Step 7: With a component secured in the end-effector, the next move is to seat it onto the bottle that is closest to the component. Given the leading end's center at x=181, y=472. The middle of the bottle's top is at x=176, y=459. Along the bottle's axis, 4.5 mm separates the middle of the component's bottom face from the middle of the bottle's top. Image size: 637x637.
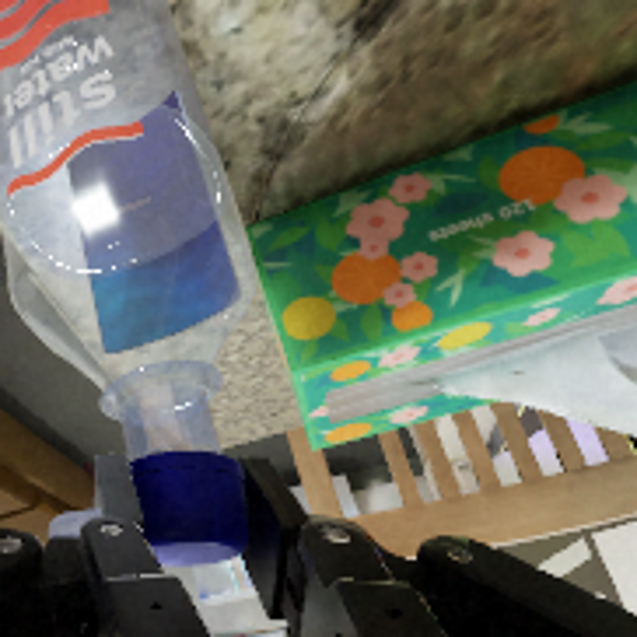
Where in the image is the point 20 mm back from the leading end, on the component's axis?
x=186, y=552

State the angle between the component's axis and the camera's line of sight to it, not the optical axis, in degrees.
70°

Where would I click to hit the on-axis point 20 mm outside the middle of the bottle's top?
x=194, y=536

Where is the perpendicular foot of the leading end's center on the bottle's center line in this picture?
x=180, y=475

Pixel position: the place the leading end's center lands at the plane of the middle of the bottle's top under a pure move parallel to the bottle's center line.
x=177, y=455

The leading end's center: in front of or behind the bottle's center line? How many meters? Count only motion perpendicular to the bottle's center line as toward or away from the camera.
Can't tell exactly from this view: somewhere between 0.0070 m in front and 0.0040 m behind. A closer look or another angle would help.

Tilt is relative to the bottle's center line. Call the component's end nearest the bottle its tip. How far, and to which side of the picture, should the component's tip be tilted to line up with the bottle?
9° to the left

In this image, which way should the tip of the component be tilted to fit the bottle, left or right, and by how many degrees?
Left, 9 degrees

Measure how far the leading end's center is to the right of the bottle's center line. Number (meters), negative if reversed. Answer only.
+0.0004
